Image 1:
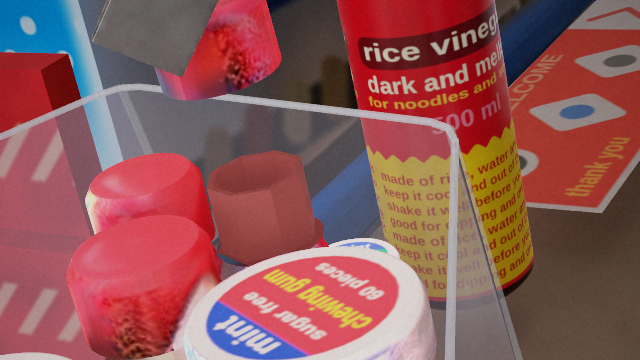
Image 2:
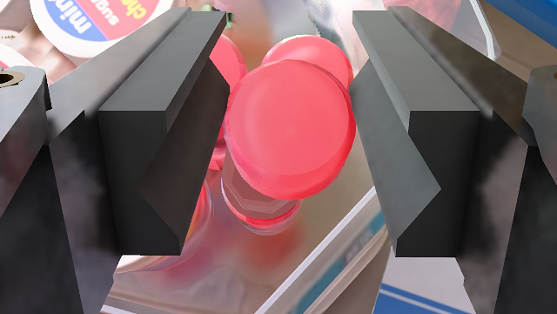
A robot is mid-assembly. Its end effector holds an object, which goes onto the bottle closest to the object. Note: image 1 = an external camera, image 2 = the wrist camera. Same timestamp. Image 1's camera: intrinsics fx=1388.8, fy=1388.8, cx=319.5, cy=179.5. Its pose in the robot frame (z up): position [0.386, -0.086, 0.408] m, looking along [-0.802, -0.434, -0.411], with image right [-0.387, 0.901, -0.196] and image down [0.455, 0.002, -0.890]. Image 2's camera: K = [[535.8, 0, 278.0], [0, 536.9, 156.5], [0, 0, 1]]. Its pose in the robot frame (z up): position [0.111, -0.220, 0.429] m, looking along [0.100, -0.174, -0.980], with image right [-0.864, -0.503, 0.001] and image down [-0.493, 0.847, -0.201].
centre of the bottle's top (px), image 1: (254, 172)
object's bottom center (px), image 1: (221, 74)
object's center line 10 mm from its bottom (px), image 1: (210, 34)
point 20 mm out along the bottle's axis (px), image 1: (235, 94)
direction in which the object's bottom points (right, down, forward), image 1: [0.24, 0.87, 0.43]
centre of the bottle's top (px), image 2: (261, 167)
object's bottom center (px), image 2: (289, 142)
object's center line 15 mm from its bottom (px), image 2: (289, 123)
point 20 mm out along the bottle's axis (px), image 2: (259, 152)
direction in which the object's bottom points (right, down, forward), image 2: [0.02, 0.24, 0.97]
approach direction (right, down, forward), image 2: [0.00, 0.20, 0.98]
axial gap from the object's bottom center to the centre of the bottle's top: 23.0 mm
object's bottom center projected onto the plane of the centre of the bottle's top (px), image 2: (287, 160)
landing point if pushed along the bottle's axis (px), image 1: (243, 162)

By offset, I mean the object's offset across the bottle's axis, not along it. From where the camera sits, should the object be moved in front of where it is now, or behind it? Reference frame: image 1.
in front

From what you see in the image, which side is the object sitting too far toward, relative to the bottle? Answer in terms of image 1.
The left

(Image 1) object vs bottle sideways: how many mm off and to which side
1.9 mm, left

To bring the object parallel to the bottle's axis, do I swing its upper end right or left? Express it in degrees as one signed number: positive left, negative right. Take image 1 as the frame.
-3

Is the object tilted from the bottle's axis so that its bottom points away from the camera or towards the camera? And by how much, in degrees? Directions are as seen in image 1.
away, 1°

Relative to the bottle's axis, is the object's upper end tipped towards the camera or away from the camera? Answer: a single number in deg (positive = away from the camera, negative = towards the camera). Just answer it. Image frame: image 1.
-1

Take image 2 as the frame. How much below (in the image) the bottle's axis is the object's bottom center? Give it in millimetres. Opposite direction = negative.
-2.1
